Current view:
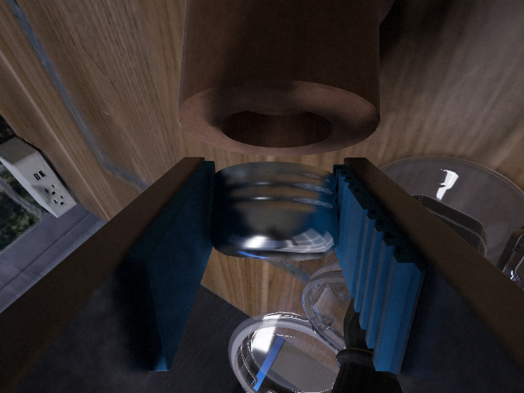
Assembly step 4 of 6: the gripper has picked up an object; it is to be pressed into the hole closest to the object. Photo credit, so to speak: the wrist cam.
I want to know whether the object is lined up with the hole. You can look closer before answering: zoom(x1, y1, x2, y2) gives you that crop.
zoom(100, 10, 410, 320)
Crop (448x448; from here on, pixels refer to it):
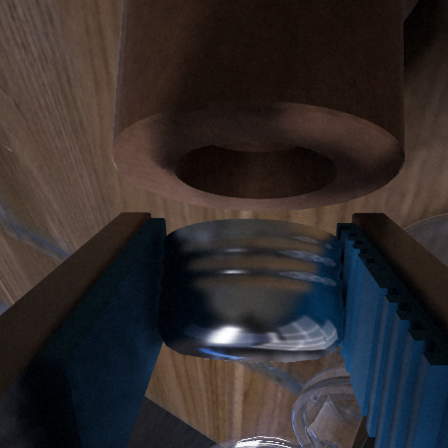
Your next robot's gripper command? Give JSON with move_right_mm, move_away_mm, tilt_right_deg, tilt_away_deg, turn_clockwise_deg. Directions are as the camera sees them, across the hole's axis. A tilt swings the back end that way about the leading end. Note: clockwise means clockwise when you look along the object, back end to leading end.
{"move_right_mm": 0.1, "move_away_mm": 9.1, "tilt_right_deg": 0, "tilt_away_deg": 6, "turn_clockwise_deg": 0}
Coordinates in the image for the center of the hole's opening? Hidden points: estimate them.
(254, 175)
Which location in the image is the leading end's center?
(252, 249)
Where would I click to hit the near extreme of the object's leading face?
(253, 218)
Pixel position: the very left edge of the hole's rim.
(174, 173)
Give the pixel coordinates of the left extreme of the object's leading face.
(165, 247)
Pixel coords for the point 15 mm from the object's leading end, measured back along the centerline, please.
(250, 327)
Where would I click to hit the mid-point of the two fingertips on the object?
(250, 269)
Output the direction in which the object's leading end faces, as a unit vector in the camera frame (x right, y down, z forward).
[0.04, -0.97, 0.23]
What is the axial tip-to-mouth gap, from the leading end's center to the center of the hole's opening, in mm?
18 mm
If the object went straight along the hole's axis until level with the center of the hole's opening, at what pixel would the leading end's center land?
(255, 159)
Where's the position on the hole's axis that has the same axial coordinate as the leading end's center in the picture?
(252, 256)
